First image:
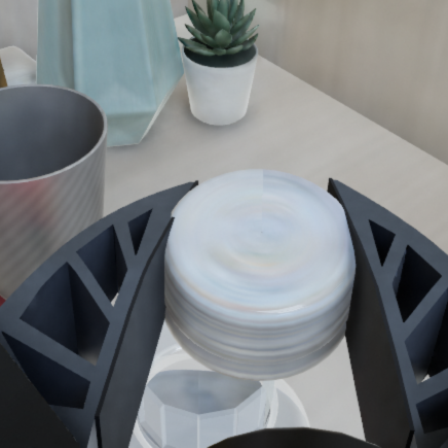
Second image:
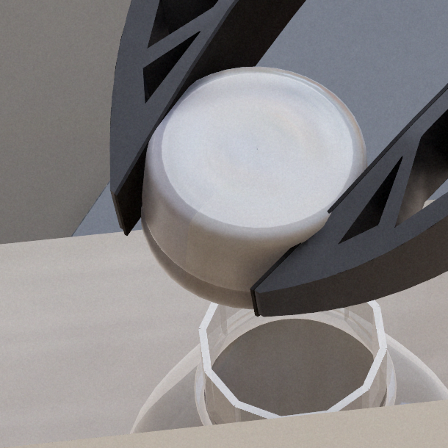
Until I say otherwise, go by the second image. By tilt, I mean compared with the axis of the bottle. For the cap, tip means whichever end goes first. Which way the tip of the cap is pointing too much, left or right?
It points too much to the left.

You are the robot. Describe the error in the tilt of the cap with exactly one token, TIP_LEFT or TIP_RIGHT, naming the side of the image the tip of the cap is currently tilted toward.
TIP_LEFT

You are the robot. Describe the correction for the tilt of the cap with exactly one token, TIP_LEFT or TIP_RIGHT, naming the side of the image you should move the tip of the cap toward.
TIP_RIGHT

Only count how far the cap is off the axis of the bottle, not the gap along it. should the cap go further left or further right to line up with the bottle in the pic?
further right

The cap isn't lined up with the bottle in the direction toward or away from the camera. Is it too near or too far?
Too far

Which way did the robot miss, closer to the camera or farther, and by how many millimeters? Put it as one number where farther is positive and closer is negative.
+10.7 mm

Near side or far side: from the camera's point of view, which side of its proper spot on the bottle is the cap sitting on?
Far side

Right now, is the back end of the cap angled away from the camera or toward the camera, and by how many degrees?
Away from the camera, 3.6 degrees

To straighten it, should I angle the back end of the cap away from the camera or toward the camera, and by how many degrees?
Toward the camera, 3.6 degrees

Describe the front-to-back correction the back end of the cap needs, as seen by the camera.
Leaning toward the camera
